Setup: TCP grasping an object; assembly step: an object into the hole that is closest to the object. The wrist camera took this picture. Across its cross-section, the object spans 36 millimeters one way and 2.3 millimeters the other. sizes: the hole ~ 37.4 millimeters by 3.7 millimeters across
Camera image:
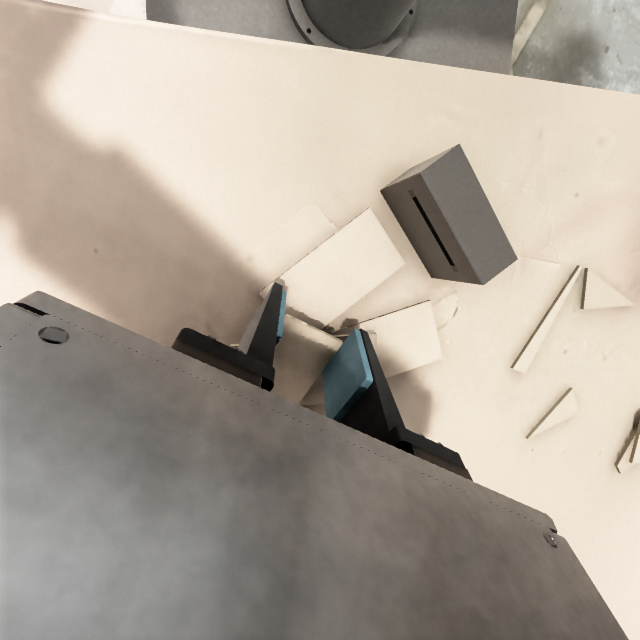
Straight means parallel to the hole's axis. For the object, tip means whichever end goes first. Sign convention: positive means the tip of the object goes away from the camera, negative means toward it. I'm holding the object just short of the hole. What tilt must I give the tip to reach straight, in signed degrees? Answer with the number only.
22
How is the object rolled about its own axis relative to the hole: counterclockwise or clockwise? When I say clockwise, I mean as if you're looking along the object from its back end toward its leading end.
clockwise
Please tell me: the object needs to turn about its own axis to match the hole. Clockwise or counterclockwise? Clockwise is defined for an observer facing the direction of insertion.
counterclockwise
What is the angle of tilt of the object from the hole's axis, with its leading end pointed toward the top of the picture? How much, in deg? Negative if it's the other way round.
18
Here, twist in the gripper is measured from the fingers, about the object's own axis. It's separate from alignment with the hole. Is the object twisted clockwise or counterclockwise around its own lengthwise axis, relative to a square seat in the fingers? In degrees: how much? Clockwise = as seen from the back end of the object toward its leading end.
clockwise, 7°
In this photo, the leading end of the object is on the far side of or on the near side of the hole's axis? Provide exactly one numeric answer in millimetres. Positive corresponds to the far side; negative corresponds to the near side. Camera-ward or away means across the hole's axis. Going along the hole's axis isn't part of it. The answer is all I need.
3.9
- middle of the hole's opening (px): (433, 232)
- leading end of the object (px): (311, 326)
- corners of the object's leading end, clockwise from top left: (277, 309), (342, 340), (343, 342), (278, 311)
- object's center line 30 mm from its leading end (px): (279, 374)
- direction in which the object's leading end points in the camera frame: [0.54, -0.78, -0.31]
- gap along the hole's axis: 71.3 mm
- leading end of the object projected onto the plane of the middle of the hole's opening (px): (432, 236)
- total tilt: 28°
